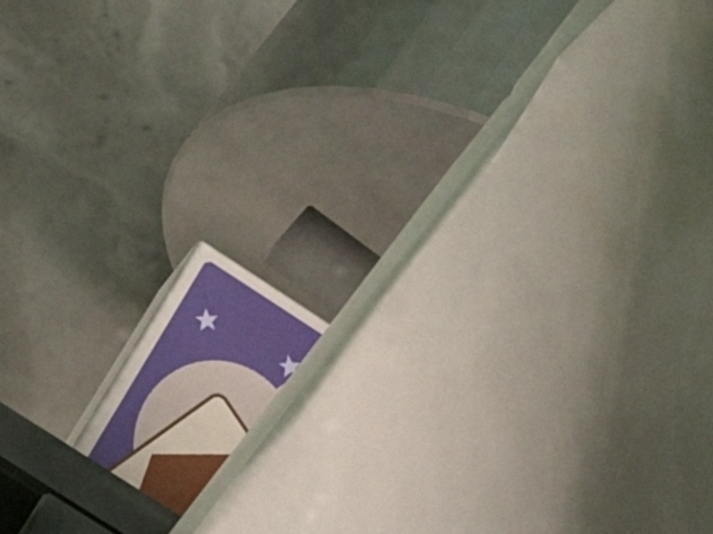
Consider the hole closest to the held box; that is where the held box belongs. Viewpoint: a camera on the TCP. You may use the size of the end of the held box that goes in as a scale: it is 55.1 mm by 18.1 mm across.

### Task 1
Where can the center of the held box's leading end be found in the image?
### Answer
[349, 372]

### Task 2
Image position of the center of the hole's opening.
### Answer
[435, 346]

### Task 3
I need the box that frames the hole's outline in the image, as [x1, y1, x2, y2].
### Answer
[260, 203, 627, 476]

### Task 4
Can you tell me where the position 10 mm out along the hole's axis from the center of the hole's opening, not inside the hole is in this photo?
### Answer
[406, 396]

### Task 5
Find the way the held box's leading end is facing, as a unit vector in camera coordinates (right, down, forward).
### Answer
[0.47, -0.75, 0.46]

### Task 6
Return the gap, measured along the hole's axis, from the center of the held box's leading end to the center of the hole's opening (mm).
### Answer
17.9 mm

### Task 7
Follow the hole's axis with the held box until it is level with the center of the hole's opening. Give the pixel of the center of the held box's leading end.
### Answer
[406, 280]

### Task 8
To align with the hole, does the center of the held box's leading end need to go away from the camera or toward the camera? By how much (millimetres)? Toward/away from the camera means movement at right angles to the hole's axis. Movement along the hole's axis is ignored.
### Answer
Away, 10.9 mm

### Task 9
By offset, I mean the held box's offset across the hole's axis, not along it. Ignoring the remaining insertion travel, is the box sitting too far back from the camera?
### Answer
No.

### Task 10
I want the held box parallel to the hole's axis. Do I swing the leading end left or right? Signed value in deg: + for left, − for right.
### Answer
-4.0

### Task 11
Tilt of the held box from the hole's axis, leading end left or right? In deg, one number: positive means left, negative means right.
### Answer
4.0

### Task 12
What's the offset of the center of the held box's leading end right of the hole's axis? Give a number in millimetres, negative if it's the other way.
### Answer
-8.4

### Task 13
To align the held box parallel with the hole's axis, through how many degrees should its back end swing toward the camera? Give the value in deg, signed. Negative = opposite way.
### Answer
2.0

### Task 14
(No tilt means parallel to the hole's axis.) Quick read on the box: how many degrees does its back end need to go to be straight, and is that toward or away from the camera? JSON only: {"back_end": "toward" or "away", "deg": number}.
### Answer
{"back_end": "toward", "deg": 2.0}
